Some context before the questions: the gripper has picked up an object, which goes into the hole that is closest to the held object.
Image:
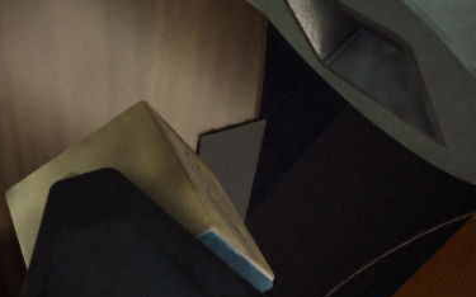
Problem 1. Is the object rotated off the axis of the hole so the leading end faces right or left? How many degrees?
10 deg right

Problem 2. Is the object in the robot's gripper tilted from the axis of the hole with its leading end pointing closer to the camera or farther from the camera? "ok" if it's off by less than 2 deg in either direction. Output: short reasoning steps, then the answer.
If it were straight, the object would be seen about 93° from end-on
It's seen about 97° from end-on
Its back end leans 97 - 93 = 4° farther from the camera, so its leading end points closer to the camera
Final answer: closer

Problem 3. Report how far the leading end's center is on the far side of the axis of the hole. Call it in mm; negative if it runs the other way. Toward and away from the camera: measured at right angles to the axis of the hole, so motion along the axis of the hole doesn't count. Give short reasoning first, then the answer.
Leading end at (213, 192), hole at (354, 55)
Gap along the axis ≈ 33.7 mm
Pushed straight in, it lands at (360, 45)
Its miss has a component of 11.0 px closer to the camera
Scale that way ≈ 1.62 px/mm
Offset = 11.0 / 1.62 = 6.8 mm
Final answer: -6.8
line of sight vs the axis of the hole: 76 deg
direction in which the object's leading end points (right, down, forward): [0.80, -0.56, -0.21]
